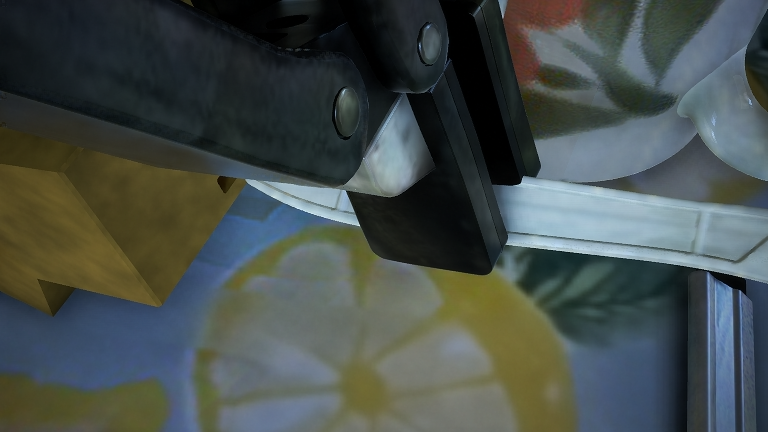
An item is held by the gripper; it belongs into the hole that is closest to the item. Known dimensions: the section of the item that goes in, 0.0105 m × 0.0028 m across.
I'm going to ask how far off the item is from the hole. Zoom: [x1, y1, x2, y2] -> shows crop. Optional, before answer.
[170, 120, 290, 240]
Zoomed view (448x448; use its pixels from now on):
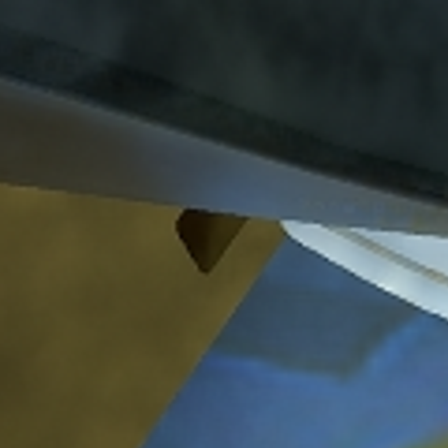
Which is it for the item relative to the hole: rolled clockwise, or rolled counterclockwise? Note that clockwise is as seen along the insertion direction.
counterclockwise
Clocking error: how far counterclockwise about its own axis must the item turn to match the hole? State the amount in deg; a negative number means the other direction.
-25
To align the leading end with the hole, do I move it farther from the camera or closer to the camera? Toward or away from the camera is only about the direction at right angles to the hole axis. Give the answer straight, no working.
closer
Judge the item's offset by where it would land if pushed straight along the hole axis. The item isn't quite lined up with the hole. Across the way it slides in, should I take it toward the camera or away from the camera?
toward
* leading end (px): x=294, y=204
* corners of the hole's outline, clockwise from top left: x=292, y=58, x=322, y=112, x=205, y=280, x=172, y=225
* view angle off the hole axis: 51 degrees
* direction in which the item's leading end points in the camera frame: [-0.85, -0.13, 0.51]
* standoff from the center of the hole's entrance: 2.2 mm
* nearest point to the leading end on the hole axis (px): x=285, y=172
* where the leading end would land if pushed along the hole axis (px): x=259, y=200
